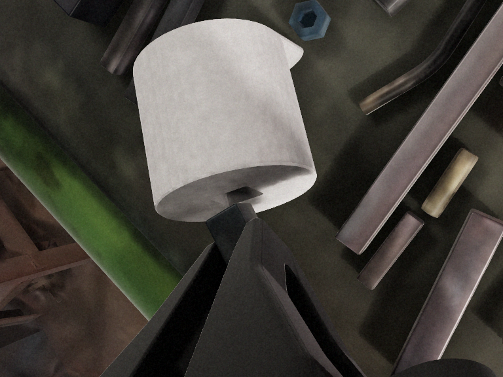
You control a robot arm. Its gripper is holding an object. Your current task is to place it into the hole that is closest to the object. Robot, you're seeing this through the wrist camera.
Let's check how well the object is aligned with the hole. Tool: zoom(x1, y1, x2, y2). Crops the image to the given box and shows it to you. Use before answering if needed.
zoom(130, 130, 300, 300)
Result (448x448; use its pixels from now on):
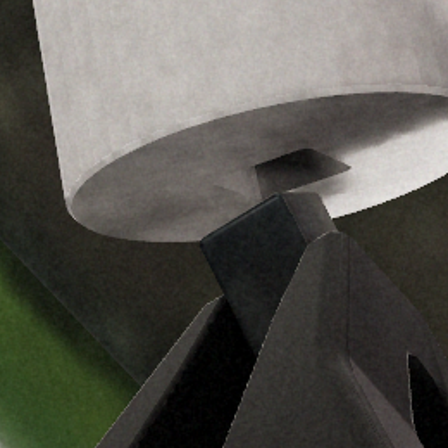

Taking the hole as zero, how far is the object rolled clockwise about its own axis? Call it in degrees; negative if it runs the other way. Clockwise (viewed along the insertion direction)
1

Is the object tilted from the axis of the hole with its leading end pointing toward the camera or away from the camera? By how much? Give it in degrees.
5 degrees toward

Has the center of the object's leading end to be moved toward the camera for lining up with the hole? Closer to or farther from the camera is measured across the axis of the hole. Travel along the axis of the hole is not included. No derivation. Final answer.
no

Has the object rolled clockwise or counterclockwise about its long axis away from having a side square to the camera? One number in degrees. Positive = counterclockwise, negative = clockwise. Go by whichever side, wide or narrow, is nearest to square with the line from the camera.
21

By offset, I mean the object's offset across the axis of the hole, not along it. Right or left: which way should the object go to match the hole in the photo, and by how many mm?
Right, 3.2 mm

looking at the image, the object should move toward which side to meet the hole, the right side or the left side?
the right side

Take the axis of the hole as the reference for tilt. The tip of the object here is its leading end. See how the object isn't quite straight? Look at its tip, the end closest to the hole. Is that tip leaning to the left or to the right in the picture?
Left

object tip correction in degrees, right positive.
16

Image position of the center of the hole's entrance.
(282, 174)

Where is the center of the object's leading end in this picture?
(257, 213)

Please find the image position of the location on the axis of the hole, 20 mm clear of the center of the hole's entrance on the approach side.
(323, 369)

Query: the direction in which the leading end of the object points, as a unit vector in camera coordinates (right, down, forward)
[-0.46, -0.87, 0.19]

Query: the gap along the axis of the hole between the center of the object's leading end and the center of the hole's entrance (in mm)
5.7

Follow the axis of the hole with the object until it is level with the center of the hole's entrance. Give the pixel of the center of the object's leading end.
(246, 157)
